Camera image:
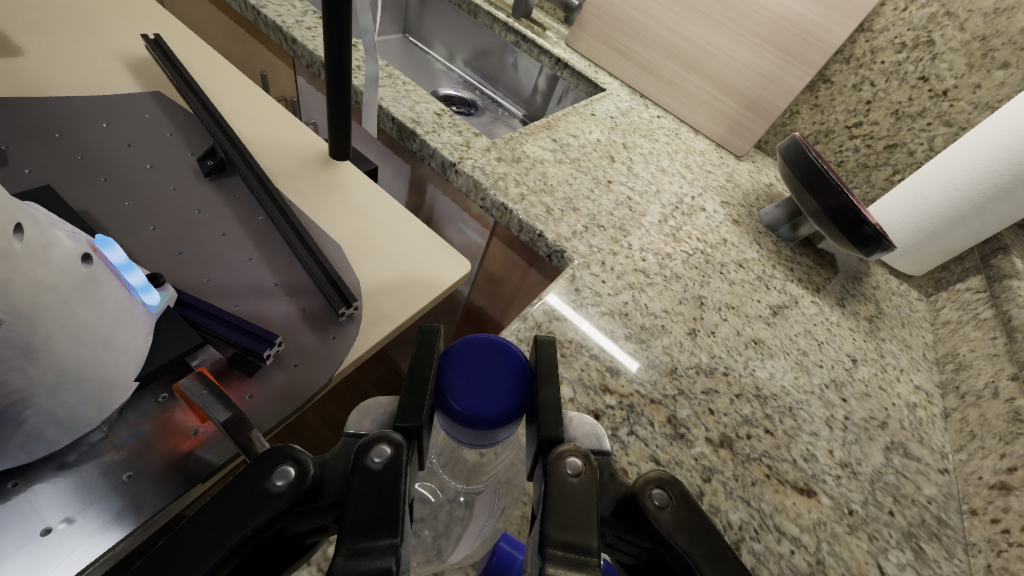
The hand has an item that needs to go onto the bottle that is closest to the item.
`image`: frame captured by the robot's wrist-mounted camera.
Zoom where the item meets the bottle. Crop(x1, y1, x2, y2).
crop(370, 320, 560, 510)
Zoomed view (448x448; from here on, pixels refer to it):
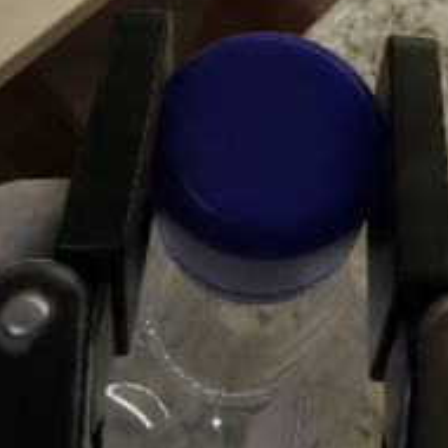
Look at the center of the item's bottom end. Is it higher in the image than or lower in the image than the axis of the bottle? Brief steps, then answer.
Leading end at (260, 195), bottle at (269, 261)
Gap along the axis ≈ 8.2 mm
Pushed straight on, it lands at (247, 215)
Its miss has a component of 43.7 px toward the top of the picture
Scale that way ≈ 6.83 px/mm
Offset = 43.7 / 6.83 = 6.4 mm
Final answer: higher
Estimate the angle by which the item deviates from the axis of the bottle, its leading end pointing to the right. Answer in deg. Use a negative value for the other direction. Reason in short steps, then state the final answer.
Leading end at (260, 195)
20 mm back along its center line: (268, 134)
If it were straight, that would be at (297, 138)
The difference has a component of 27.9 px to the left
At about 7.82 px/mm, that's 27.9 / 7.82 = 3.6 mm
Its back end leans asin(3.6 / 20) = 10° that way, so its leading end points to the right
Final answer: 10
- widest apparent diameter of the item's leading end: 212 px
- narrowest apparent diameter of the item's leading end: 205 px
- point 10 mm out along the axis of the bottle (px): (286, 239)
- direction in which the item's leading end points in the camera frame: [-0.12, 0.61, 0.78]
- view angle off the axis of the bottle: 22°
